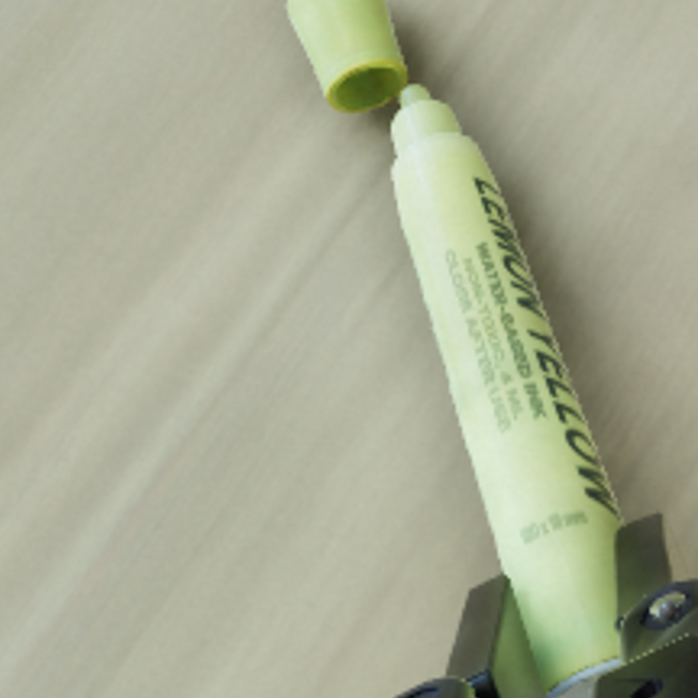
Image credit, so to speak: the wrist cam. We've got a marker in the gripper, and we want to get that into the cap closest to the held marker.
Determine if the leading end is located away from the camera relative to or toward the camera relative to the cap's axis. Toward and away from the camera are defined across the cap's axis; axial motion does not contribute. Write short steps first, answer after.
Leading end at [410, 86], cap at [368, 88]
Gap along the axis ≈ 1.4 mm
Pushed straight in, it lands at [408, 80]
Its miss has a component of 7.2 px away from the camera
Scale that way ≈ 2.84 px/mm
Offset = 7.2 / 2.84 = 2.5 mm
Answer: Away

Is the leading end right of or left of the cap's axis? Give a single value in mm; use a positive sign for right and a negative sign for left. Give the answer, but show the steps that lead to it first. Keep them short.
Leading end at [410, 86], cap at [368, 88]
Gap along the axis ≈ 1.4 mm
Pushed straight in, it lands at [408, 80]
Its miss has a component of 40.2 px right
Scale that way ≈ 5.41 px/mm
Offset = 40.2 / 5.41 = 7.4 mm
Answer: 7.4

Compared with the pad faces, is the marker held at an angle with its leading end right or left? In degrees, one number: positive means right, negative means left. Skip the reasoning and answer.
1

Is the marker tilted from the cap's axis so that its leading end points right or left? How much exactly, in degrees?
2° right

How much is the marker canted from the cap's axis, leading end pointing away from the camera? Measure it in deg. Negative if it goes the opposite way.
11

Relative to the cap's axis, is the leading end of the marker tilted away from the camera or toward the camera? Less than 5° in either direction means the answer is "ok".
Away

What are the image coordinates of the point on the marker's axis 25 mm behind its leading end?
[444, 188]

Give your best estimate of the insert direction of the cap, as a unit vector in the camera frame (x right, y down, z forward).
[-0.34, -0.82, 0.46]

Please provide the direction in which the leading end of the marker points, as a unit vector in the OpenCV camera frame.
[-0.27, -0.74, 0.62]
